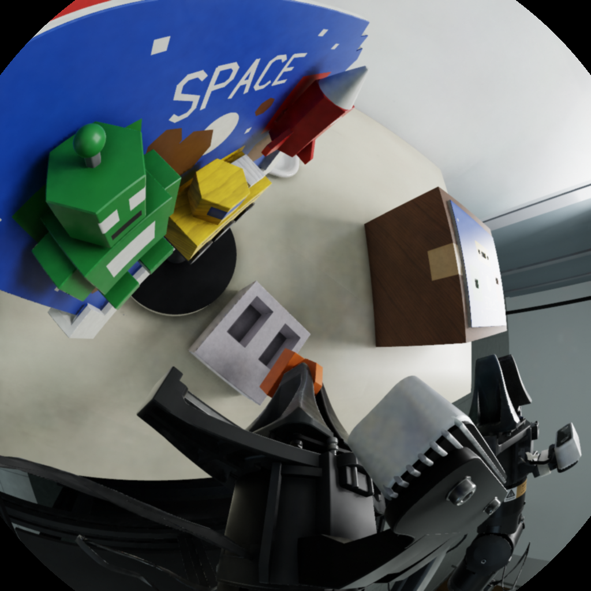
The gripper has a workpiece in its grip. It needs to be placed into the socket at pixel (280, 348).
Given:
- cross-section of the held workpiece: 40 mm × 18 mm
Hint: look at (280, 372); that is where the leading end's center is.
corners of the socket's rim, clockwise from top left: (285, 323), (300, 337), (275, 373), (258, 359)
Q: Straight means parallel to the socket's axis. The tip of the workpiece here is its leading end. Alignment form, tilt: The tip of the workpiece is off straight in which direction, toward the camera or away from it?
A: The tip is off straight by 5° away from the camera.
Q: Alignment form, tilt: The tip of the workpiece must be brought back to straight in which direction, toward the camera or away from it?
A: The tip must be brought back 5° toward the camera.
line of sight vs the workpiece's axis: 25°
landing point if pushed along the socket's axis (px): (270, 370)
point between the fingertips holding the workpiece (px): (301, 375)
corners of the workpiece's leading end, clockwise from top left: (285, 347), (300, 358), (275, 396), (259, 386)
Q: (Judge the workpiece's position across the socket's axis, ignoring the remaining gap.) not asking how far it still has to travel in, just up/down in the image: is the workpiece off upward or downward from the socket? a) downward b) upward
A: a
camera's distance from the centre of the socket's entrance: 24.2 cm
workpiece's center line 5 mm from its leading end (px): (282, 374)
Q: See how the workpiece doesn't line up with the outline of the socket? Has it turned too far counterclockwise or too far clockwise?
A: counterclockwise
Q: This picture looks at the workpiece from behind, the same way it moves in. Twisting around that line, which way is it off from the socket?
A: Counterclockwise.
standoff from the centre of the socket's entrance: 21 mm
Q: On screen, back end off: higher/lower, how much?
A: Lower, 9°
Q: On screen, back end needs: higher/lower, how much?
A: Higher, 9°
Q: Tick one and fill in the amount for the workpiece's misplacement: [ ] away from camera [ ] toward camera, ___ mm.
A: Toward camera, 7 mm
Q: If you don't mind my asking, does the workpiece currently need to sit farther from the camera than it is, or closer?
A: farther
